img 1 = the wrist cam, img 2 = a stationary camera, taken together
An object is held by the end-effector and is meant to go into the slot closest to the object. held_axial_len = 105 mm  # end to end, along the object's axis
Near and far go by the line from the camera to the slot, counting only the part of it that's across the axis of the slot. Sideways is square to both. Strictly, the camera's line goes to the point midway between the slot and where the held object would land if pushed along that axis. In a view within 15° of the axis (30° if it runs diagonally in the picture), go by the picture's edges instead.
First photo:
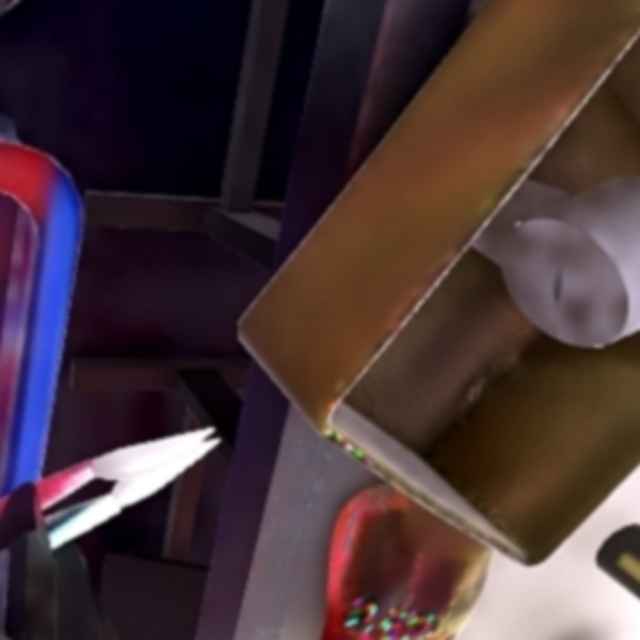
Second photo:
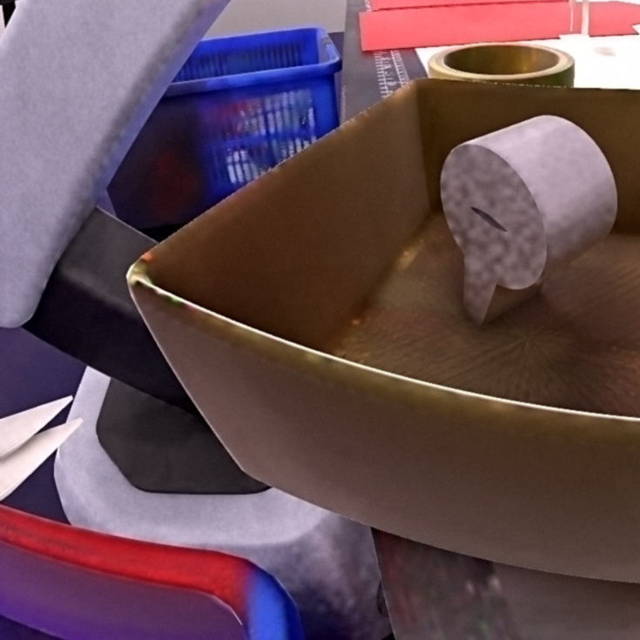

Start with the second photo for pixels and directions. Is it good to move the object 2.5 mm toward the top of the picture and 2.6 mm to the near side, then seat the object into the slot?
Not yet. Swing the object's tail end 10° toward the top of the picture, pivoting on its leading end. Then make that move, and slide it straight in.
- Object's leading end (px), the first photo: (216, 434)
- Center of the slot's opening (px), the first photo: (557, 283)
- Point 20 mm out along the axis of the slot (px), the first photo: (494, 313)
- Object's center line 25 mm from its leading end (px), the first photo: (139, 471)
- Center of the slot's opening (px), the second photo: (488, 219)
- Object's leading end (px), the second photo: (77, 408)
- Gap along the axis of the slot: 105.3 mm
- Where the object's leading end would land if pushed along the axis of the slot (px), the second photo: (487, 230)
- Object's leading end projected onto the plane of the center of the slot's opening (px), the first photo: (546, 278)
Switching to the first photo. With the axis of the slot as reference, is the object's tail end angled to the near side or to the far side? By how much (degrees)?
10° to the far side
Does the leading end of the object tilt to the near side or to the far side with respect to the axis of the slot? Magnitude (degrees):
10° to the near side
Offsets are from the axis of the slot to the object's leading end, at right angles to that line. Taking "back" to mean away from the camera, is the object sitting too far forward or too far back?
too far back
